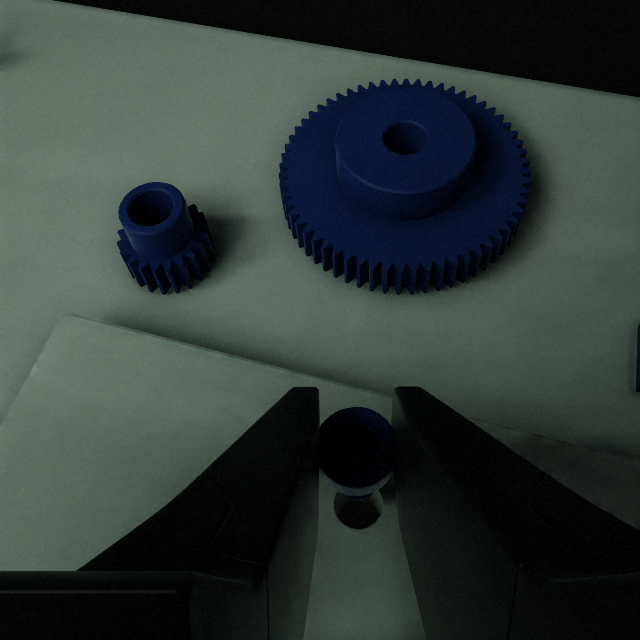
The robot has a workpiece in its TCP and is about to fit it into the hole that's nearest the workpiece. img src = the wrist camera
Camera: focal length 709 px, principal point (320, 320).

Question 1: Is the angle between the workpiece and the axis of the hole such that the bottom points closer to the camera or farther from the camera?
farther
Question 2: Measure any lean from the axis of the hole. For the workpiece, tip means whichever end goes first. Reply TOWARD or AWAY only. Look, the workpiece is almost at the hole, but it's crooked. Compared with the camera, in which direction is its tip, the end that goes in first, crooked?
AWAY
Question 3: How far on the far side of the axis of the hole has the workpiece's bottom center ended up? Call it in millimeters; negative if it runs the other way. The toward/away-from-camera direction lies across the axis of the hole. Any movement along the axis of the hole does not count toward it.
3.7
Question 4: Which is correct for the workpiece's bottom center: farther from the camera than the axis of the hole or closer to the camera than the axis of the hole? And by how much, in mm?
farther, 3.7 mm
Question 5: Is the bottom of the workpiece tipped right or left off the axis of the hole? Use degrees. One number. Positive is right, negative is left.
0
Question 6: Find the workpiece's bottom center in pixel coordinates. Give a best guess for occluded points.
(356, 478)
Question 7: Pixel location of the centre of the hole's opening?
(358, 504)
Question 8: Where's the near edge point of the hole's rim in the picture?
(359, 528)
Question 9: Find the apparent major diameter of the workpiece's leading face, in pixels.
44 px
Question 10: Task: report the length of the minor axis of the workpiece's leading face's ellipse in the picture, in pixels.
42 px
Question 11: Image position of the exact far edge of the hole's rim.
(357, 480)
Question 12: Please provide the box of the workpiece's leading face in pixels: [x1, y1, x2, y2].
[335, 456, 378, 500]
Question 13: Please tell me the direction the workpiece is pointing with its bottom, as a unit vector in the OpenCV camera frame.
[0.05, 0.38, 0.92]
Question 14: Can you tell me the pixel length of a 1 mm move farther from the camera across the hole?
5.3
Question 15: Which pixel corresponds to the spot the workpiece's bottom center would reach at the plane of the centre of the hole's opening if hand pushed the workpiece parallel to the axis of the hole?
(357, 484)
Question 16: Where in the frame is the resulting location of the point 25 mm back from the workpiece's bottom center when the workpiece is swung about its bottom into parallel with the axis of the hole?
(355, 430)
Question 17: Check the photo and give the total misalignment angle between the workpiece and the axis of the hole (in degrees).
7 degrees
